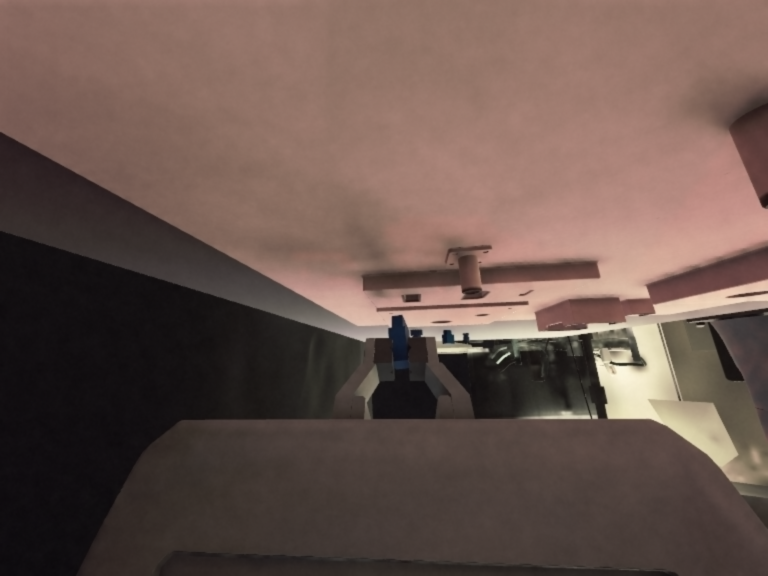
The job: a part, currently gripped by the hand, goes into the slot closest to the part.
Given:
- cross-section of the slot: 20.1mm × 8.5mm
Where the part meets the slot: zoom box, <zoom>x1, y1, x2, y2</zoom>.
<zoom>350, 250, 470, 370</zoom>
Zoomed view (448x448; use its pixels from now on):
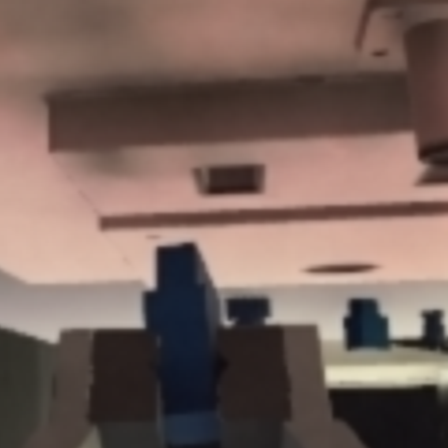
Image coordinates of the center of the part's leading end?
(189, 275)
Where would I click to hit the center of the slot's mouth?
(231, 181)
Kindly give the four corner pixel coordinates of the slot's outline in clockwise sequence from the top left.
(201, 168), (258, 165), (257, 192), (207, 194)
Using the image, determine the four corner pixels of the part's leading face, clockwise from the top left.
(154, 247), (195, 240), (221, 301), (184, 307)
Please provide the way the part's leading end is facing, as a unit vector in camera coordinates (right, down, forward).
[0.02, -0.75, 0.66]
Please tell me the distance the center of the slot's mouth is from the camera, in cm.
16.1 cm
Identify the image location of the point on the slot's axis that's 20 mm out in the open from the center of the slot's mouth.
(237, 306)
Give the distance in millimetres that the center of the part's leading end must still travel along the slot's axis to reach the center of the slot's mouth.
14.8 mm
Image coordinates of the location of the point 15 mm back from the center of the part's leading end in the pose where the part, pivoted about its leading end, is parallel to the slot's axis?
(193, 372)
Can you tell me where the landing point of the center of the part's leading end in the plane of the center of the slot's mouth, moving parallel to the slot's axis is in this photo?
(185, 183)
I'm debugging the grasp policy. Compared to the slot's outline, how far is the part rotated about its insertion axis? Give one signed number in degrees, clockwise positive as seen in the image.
-10.0°
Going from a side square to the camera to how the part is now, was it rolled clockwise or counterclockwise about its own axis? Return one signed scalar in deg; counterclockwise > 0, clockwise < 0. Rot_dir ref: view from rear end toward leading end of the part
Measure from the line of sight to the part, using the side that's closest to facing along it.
13.4
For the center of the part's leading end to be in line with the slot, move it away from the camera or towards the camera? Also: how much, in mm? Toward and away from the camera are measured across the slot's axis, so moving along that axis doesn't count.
Can't tell exactly from this view: probably between 9.0 mm towards and 3.0 mm away. I'd look again from closer, or from another side.
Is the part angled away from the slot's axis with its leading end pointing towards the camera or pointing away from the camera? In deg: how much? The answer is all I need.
26.4 degrees away
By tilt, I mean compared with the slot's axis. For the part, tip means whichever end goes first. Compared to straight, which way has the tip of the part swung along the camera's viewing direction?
Away from the camera
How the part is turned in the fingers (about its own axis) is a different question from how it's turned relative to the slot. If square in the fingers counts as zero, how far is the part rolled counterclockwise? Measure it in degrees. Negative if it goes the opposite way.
12.3
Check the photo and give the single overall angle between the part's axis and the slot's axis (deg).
26.4
